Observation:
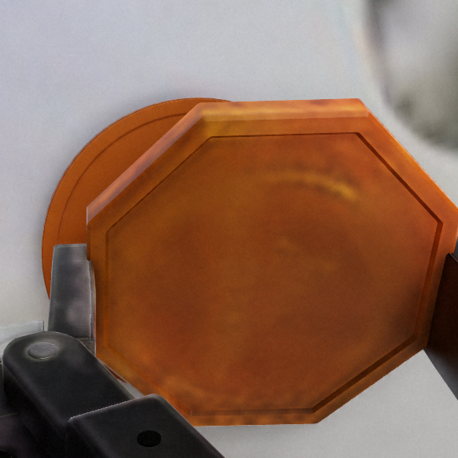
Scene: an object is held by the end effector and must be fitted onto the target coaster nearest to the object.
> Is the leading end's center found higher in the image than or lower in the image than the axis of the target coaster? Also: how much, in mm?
4.1 mm higher

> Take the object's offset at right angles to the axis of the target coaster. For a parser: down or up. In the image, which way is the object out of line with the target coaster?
up

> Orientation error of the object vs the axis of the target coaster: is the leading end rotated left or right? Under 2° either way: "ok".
right

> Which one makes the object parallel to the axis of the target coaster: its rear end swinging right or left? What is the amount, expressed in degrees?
5° right

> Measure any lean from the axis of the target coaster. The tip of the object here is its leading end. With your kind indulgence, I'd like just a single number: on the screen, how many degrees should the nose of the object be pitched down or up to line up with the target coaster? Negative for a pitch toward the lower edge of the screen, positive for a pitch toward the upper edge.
-19°

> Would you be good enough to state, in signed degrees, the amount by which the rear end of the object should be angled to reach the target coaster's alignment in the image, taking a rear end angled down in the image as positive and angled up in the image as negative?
-19°

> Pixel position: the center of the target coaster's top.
[194, 252]

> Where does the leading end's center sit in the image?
[259, 265]

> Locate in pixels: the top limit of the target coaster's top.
[199, 96]

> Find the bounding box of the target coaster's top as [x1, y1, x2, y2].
[41, 99, 342, 396]

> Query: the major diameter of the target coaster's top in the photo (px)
307

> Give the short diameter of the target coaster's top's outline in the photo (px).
289

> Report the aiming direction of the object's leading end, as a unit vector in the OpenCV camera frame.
[0.02, -0.51, 0.86]

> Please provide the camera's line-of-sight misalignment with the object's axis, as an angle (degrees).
33

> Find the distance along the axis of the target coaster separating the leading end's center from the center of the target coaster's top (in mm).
33.2

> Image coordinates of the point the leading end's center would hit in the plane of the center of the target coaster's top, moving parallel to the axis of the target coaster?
[215, 234]
